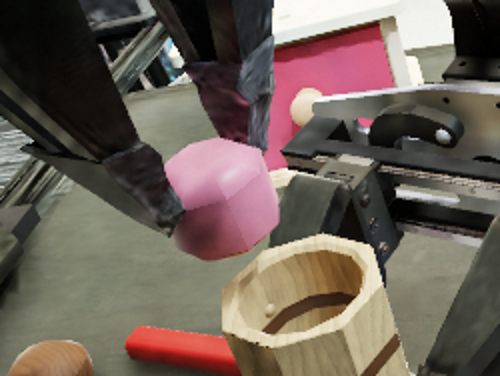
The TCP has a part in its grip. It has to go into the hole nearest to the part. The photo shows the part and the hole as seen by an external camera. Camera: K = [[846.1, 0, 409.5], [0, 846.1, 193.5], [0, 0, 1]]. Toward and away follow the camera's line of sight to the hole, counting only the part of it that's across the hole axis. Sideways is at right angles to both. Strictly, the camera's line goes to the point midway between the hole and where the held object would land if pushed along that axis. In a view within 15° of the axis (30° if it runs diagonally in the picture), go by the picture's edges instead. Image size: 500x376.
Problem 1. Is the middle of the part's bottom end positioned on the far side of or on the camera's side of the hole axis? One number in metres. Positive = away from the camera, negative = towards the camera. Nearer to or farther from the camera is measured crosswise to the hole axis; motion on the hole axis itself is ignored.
0.0148

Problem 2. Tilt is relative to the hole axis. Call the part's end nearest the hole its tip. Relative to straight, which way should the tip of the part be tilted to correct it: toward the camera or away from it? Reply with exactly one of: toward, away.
toward

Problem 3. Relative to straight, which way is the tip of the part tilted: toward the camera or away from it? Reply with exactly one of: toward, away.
away

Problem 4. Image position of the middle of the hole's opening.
[300, 286]

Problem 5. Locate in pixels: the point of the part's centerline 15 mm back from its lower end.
[215, 191]

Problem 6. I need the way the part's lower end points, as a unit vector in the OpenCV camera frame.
[0.21, 0.78, 0.59]

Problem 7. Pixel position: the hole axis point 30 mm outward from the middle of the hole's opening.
[265, 192]

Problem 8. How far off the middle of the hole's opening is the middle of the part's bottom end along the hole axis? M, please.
0.0127 m

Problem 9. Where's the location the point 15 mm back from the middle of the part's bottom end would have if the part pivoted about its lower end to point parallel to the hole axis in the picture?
[215, 189]

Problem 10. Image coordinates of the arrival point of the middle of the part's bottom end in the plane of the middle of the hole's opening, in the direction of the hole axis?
[249, 272]

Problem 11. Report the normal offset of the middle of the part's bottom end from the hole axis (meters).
0.0184
